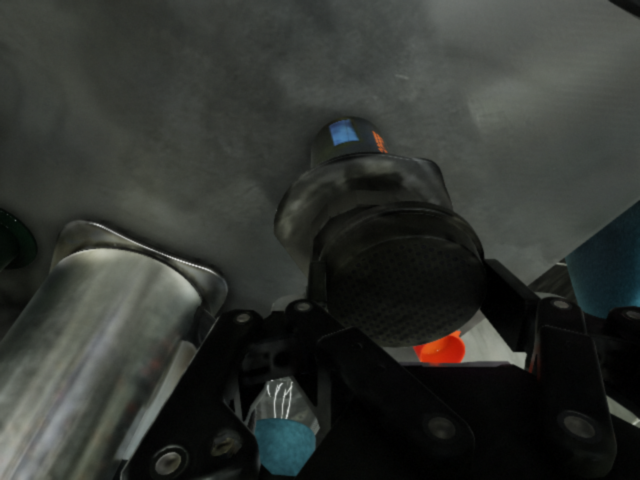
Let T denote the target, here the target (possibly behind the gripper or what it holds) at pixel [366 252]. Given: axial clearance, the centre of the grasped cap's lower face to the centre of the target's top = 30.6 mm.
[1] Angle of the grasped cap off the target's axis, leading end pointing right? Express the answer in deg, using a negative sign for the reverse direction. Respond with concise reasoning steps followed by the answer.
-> Leading end at (398, 269)
10 mm back along its center line: (402, 285)
If it were straight, that would be at (402, 284)
The difference has a component of 0.3 px left
At about 2.33 px/mm, that's 0.3 / 2.33 = 0.1 mm
Its back end leans asin(0.1 / 10) = 1° that way, so its leading end points right
So: 1

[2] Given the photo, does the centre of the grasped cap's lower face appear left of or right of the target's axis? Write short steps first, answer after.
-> Leading end at (398, 269), target at (366, 252)
Gap along the axis ≈ 30.6 mm
Pushed straight on, it lands at (387, 231)
Its miss has a component of 25.7 px right
Scale that way ≈ 1.88 px/mm
Offset = 25.7 / 1.88 = 13.7 mm
So: right

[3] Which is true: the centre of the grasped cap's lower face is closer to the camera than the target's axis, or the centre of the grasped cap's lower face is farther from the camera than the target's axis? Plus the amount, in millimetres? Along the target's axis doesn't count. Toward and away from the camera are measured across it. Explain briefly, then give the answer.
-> Leading end at (398, 269), target at (366, 252)
Gap along the axis ≈ 30.6 mm
Pushed straight on, it lands at (387, 231)
Its miss has a component of 16.5 px closer to the camera
Scale that way ≈ 1.46 px/mm
Offset = 16.5 / 1.46 = 11.3 mm
So: closer, 11.3 mm

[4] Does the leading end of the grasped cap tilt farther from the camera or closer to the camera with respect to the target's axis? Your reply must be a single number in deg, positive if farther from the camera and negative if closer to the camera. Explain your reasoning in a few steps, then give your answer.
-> If it were straight, the grasped cap would be seen about 43° from end-on
It's seen about 44° from end-on
Its back end leans 44 - 43 = 1° farther from the camera, so its leading end points closer to the camera
So: -1

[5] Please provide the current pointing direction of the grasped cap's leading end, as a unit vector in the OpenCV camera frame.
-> [0.00, -0.62, 0.79]

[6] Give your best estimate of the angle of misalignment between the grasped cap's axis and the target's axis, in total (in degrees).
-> 2°
